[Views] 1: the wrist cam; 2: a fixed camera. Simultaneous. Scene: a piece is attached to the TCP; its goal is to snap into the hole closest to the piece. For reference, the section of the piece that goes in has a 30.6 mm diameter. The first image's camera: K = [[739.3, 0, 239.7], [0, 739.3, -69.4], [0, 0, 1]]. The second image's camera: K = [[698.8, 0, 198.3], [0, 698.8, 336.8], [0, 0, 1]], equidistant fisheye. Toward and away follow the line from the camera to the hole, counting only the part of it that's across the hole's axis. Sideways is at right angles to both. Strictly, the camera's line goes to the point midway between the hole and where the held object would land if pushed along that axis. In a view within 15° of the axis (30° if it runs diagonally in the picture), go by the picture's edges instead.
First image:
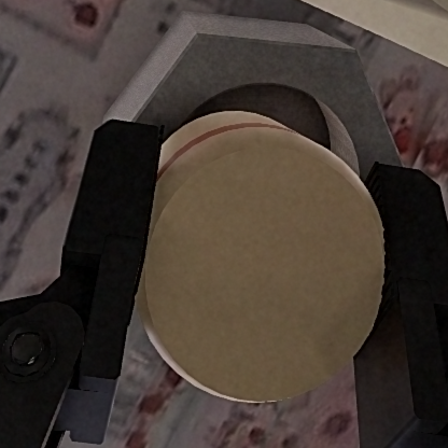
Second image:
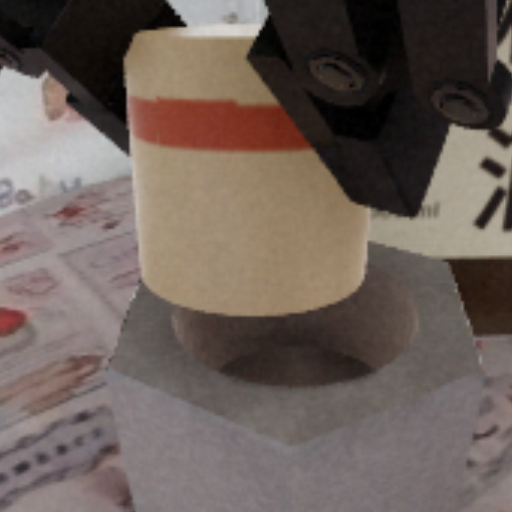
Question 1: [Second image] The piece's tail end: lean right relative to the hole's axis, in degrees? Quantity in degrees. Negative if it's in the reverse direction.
+2.5
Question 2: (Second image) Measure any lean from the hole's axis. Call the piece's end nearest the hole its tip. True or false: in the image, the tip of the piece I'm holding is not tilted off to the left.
False
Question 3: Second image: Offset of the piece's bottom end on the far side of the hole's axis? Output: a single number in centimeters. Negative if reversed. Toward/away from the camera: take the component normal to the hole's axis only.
+0.1
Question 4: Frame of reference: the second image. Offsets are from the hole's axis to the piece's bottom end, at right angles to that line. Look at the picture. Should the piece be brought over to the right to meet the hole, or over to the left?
right
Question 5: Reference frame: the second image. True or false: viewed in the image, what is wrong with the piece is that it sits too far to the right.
False
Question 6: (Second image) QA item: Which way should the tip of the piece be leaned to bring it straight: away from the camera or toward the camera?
The tip should be leaned 7.0° away from the camera.
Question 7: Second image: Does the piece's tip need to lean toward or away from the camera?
It needs to lean away from the camera.
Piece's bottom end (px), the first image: (233, 208)
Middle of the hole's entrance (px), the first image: (261, 184)
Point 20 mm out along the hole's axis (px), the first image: (285, 231)
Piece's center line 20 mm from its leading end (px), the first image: (251, 244)
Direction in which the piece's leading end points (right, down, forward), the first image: [-0.13, 0.13, 0.98]
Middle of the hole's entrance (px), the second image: (295, 308)
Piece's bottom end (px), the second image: (252, 266)
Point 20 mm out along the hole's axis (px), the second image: (292, 172)
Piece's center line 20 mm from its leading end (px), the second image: (251, 118)
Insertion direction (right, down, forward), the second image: [0.09, 0.82, 0.57]
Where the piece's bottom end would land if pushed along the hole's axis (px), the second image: (254, 305)
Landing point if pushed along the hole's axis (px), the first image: (228, 194)
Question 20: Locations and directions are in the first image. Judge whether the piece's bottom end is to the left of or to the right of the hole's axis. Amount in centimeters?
0.6 cm left
